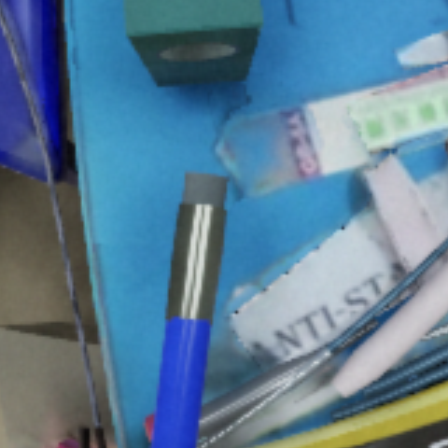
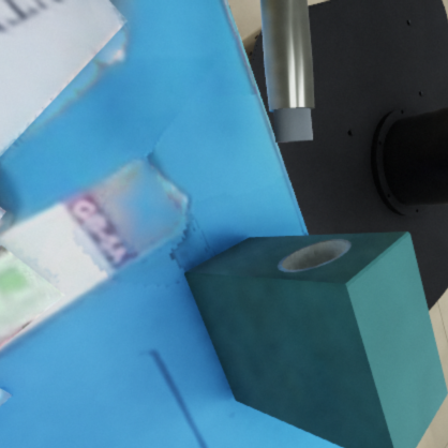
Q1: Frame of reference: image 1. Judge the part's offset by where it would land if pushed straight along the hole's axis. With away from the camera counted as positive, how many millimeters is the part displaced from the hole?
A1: -4 mm

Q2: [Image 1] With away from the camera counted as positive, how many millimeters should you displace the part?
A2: 4 mm

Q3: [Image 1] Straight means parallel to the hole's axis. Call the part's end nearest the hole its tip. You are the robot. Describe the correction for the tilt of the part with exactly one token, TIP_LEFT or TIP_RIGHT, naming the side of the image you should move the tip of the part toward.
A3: TIP_LEFT

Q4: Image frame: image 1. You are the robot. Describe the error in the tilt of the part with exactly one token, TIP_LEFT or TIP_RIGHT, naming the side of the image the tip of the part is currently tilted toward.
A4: TIP_RIGHT

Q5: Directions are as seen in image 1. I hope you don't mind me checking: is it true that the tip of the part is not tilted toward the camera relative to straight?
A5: Yes

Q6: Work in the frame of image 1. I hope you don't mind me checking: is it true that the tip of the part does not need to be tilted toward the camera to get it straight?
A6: No
